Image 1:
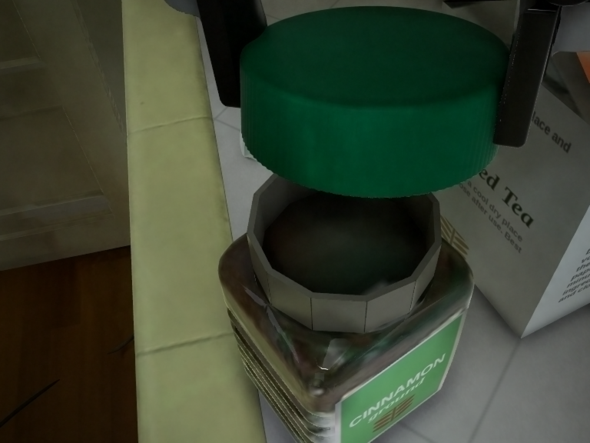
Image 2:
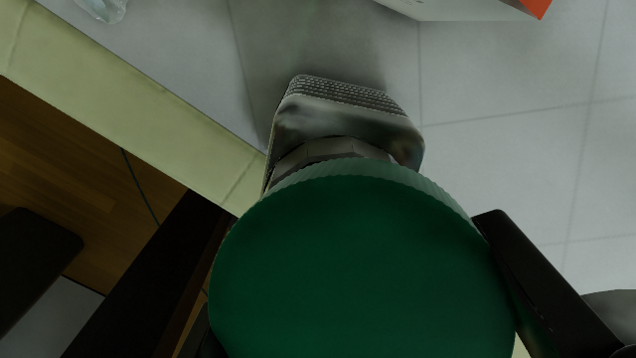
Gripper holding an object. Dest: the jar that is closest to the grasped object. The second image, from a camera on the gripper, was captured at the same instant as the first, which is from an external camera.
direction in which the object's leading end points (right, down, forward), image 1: [0.01, 0.80, 0.60]
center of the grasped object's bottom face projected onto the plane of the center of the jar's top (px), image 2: [345, 214]
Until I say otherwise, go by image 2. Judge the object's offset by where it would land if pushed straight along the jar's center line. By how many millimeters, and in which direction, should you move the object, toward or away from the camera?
6 mm away from the camera
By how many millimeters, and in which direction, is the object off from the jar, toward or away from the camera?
6 mm toward the camera
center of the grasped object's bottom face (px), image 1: [368, 126]
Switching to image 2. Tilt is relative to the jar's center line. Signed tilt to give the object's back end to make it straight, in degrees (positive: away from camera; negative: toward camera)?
+14°
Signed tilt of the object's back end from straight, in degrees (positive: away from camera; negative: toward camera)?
-14°
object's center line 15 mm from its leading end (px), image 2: [352, 310]
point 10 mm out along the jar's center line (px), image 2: [340, 244]
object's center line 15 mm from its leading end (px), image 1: [371, 72]
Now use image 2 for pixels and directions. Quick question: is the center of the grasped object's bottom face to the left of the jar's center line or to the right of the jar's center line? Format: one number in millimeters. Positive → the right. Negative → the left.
3
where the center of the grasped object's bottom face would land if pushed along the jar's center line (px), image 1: [362, 209]
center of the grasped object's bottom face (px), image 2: [355, 279]
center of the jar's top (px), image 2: [338, 229]
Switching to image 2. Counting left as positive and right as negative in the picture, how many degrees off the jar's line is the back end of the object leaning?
7°
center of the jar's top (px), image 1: [343, 217]
